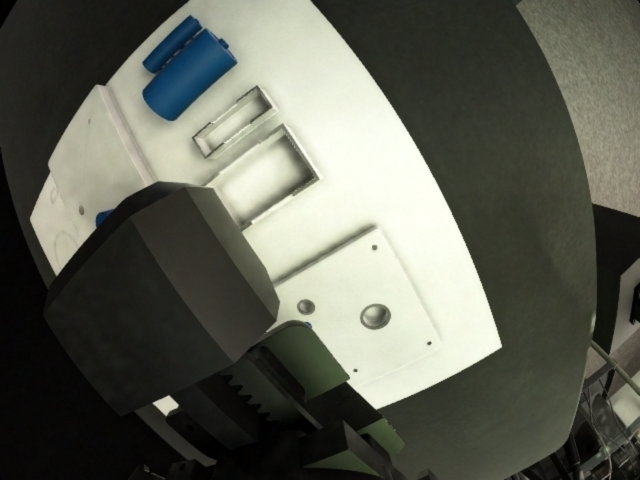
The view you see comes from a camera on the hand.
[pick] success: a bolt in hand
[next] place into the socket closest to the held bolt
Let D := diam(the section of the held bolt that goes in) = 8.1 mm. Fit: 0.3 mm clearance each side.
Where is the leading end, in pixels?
(305, 326)
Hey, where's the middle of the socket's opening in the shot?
(306, 307)
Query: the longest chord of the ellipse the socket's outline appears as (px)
13
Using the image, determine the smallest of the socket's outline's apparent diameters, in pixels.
11
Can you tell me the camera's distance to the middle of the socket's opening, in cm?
19.3 cm
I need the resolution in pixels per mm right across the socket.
1.4
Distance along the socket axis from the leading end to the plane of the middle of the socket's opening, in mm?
15 mm
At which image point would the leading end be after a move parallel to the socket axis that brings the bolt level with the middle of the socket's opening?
(308, 314)
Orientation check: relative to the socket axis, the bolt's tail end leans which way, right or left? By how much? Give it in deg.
Unclear from this view: probably between 34.0 degrees left and 6.0 degrees right. A closer look or another angle would help.
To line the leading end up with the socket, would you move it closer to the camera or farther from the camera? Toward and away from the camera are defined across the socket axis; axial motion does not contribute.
Closer
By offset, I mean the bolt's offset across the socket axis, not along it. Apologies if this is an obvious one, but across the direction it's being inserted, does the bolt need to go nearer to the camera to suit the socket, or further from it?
nearer
